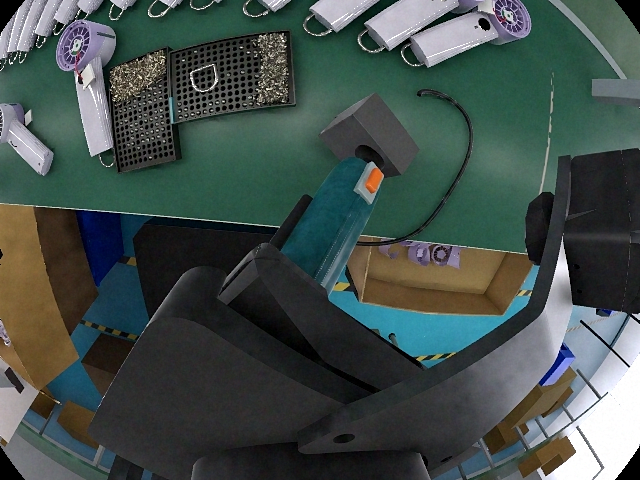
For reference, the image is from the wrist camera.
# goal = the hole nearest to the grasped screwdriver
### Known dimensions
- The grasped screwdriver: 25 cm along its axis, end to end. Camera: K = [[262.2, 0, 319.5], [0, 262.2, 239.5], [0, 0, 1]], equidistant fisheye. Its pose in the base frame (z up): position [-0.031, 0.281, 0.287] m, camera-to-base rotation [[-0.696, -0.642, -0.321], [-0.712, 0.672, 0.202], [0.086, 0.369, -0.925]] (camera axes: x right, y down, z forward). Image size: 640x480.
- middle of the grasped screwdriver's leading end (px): (366, 162)
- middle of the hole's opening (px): (369, 158)
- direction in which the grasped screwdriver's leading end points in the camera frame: [0.42, -0.73, 0.53]
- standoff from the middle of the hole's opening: 4.9 mm
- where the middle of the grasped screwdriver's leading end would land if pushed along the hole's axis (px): (369, 158)

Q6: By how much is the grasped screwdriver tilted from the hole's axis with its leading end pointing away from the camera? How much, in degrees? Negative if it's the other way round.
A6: 19

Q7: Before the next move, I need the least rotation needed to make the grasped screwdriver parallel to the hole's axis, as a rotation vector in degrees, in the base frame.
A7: [-20, 0, 0]

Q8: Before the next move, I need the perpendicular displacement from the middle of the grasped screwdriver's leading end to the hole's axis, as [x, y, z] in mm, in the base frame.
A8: [-0.1, 0.2, -0.4]

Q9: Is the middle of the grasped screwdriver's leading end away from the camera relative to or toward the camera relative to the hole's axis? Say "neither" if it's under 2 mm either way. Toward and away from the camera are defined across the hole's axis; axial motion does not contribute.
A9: neither

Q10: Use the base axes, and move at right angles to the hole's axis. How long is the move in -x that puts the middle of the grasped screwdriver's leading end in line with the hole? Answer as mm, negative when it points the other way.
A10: 0.1
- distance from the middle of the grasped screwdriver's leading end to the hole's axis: 0.5 mm
